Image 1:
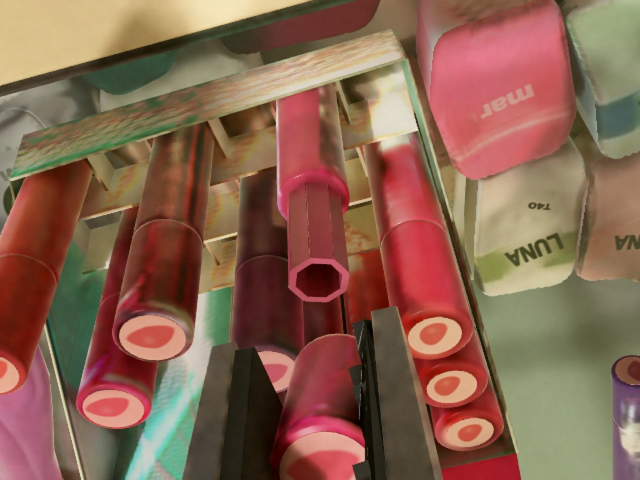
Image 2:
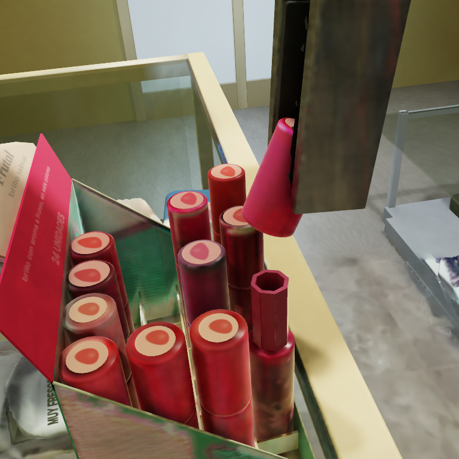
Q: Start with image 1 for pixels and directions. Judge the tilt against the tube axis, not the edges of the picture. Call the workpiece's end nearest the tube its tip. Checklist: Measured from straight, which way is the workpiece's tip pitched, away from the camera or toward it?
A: The tip is pitched 23° away from the camera.
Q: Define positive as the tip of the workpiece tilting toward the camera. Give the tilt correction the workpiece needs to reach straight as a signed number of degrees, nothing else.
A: 23
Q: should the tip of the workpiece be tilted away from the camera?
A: no
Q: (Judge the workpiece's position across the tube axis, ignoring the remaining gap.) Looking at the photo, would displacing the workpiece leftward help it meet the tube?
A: Yes
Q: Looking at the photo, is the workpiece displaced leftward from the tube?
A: No
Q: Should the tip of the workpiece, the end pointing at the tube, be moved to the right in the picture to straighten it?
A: No
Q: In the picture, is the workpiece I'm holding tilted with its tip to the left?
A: No
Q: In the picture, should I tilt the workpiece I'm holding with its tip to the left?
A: Yes
